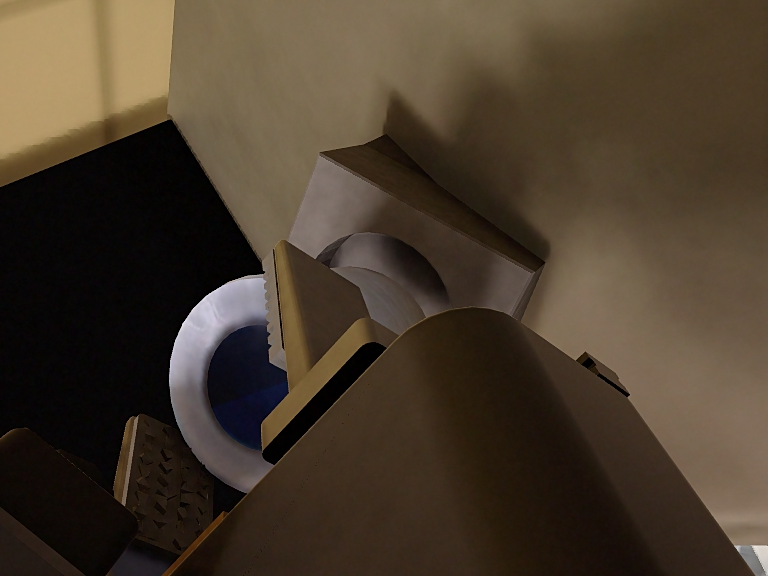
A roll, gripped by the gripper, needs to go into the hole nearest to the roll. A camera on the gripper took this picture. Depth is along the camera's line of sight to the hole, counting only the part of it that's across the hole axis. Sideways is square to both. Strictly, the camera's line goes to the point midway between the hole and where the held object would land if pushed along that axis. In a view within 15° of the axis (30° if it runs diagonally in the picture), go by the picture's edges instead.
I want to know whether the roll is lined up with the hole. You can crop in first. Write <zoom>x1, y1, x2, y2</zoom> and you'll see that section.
<zoom>200, 190, 550, 540</zoom>
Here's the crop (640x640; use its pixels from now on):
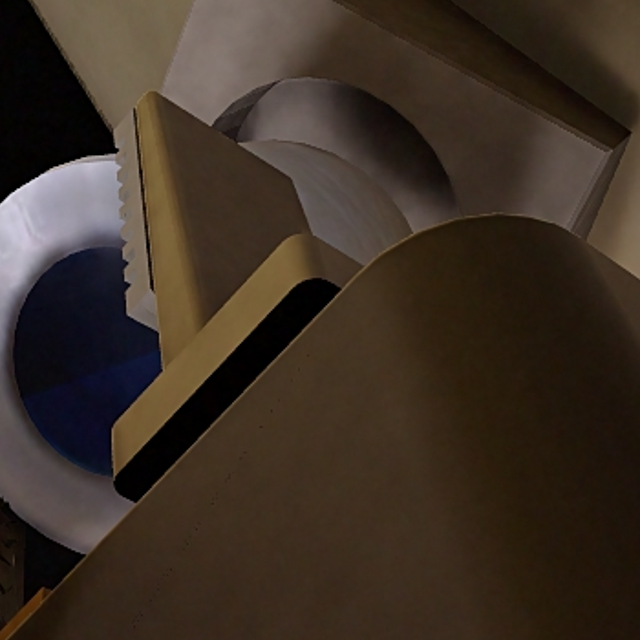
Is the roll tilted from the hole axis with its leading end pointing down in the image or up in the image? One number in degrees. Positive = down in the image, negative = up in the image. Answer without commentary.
7
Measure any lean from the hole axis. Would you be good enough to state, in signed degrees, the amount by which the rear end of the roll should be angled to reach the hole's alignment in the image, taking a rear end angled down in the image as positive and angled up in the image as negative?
+7°
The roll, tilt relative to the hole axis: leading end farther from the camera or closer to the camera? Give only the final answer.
farther
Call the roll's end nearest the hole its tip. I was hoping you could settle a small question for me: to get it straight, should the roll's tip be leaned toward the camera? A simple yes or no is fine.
Yes
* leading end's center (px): [274, 305]
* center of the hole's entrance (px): [318, 228]
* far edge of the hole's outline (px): [215, 298]
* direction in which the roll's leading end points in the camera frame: [0.37, -0.06, 0.93]
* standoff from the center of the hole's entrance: 26 mm
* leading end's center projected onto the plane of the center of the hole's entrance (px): [339, 260]
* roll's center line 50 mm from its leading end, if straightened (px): [106, 423]
